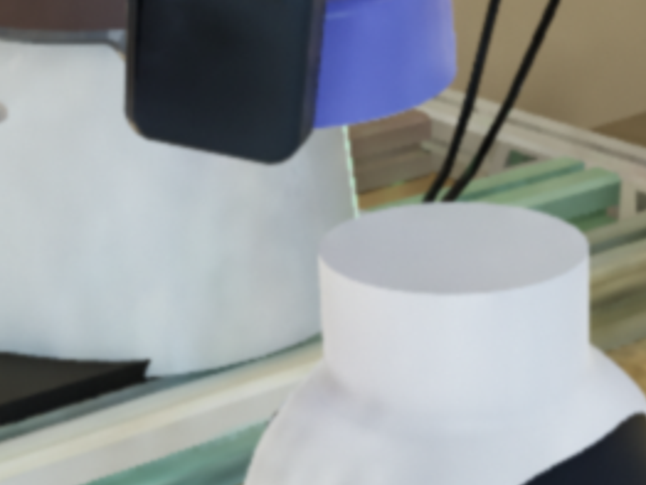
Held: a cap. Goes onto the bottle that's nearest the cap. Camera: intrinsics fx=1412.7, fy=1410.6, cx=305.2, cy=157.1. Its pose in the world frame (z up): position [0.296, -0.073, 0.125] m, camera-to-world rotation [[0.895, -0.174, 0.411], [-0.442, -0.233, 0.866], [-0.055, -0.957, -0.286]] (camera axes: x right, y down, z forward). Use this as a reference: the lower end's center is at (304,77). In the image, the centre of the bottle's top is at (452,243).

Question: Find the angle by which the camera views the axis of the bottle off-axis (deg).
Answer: 70°

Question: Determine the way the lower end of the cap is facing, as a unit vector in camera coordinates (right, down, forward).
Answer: [0.06, 0.92, 0.39]

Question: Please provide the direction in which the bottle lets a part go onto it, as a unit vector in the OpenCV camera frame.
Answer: [0.05, 0.96, 0.29]

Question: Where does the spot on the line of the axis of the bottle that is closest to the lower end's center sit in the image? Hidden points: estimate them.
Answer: (448,82)

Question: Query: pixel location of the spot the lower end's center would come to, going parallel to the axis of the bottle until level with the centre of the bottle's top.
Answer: (313,232)

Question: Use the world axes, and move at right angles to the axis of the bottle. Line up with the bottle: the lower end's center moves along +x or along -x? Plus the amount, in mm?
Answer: +x, 13 mm

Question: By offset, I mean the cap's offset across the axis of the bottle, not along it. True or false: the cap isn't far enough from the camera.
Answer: False

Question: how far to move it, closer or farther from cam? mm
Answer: closer, 6 mm

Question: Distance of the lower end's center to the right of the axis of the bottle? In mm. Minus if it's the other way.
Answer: -19

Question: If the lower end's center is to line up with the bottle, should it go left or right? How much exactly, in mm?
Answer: Right, 19 mm

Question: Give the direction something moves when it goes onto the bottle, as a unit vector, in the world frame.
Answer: [0.00, 0.00, -1.00]

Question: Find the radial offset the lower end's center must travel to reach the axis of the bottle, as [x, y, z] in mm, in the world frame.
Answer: [13.4, -14.2, 0.0]

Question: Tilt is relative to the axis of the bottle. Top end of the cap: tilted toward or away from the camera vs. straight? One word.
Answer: toward

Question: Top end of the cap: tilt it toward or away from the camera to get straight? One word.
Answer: away

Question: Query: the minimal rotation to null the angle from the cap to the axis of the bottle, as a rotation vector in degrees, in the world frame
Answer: [-5, 3, 0]
